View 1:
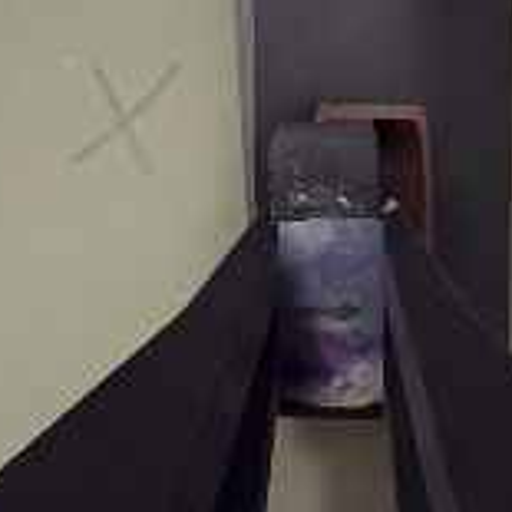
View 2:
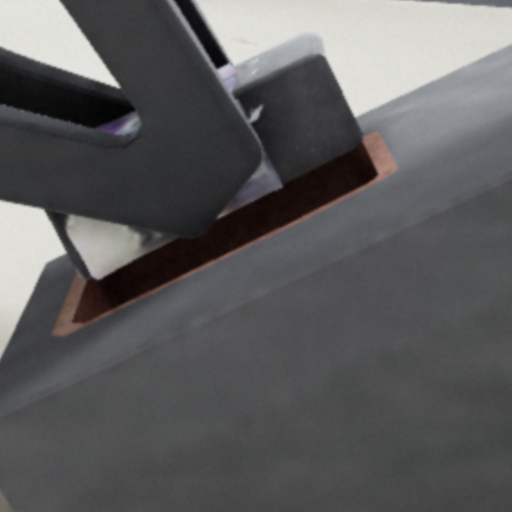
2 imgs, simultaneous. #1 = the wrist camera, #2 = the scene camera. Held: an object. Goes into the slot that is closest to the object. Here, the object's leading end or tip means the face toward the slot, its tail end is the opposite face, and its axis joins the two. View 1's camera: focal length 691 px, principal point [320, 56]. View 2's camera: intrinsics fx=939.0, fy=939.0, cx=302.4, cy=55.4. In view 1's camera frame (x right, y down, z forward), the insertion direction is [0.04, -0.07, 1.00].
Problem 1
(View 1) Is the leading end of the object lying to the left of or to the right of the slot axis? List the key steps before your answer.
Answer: Leading end at [333, 242], slot at [374, 243]
Gap along the axis ≈ 1.8 mm
Pushed straight in, it lands at [333, 239]
Its miss has a component of 40.5 px to the left
Scale that way ≈ 6.02 px/mm
Offset = 40.5 / 6.02 = 6.7 mm
Final answer: left

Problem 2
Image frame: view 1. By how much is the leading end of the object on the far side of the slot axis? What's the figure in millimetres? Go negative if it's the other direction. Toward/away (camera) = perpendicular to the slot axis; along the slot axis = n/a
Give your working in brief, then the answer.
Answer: View 1: leading end at [333, 242], slot at [374, 243]
View 2: leading end at [225, 195], slot at [225, 227]
Let g be the gap along the axis, d the offset away from view 1's camera, and s the offset to the right in view 1
s ≈ -6.7 mm
In view 1 it looks -0.8 mm out along the axis: 0.33 g + 0.94 d + 0.08 s = -0.8
In view 2 it looks 3.8 mm out along the axis: 0.94 g + 0.05 d - 0.33 s = 3.8
Solving: g = 1.7 mm, d = -0.9 mm
Final answer: -0.9

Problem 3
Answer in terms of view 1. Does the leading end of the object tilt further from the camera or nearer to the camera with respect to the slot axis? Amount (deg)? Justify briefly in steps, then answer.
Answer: If it were straight, the object would be seen about 19° from end-on
It's seen about 19° from end-on
Its tail end leans 19 - 19 = 0°
Final answer: 0°
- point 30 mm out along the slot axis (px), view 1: [383, 326]
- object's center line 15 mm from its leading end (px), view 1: [331, 278]
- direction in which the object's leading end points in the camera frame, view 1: [0.04, -0.07, 1.00]
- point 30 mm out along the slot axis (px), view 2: [118, 20]
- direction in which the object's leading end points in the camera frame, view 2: [0.42, 0.88, 0.21]
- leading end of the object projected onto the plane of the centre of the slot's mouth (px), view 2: [231, 206]

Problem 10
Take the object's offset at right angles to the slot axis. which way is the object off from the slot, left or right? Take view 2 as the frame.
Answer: right

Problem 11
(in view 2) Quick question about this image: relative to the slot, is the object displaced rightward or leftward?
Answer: It's displaced rightward.
